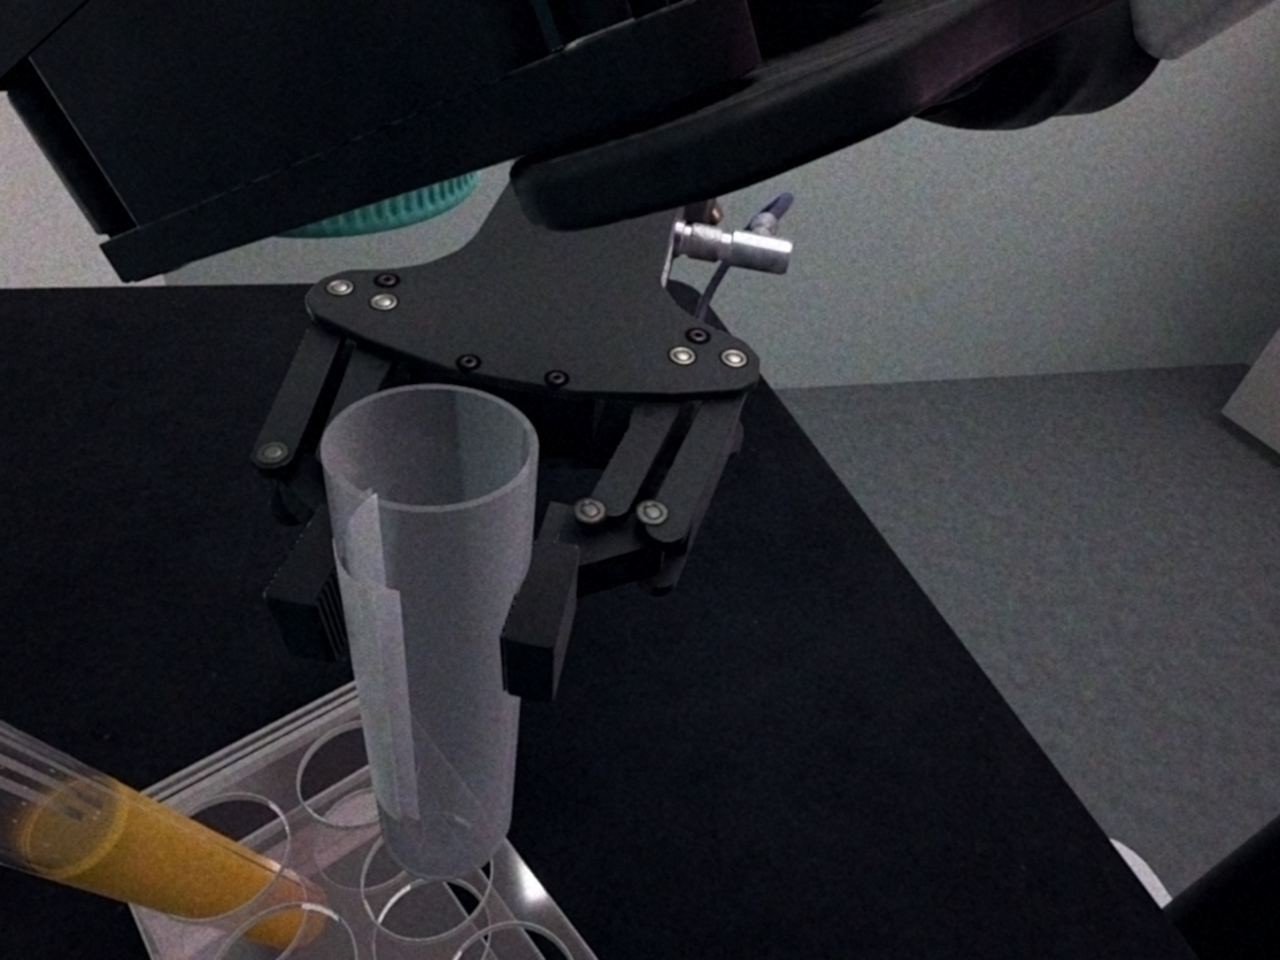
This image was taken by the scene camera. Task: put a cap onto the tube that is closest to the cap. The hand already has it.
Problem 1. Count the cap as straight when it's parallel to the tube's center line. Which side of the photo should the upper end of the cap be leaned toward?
The right.
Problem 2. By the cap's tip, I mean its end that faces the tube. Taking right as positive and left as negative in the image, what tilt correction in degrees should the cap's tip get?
-4°
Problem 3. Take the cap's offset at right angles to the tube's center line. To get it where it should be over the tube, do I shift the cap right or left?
right
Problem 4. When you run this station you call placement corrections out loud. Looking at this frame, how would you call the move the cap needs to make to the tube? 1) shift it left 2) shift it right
2
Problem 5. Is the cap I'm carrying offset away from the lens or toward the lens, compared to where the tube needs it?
It's offset away from the lens.
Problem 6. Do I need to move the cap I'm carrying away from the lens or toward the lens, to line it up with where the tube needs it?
I need to move it toward the lens.
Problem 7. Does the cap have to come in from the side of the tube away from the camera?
Yes
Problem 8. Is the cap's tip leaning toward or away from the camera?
It's leaning away from the camera.
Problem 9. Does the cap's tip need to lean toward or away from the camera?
It needs to lean toward the camera.
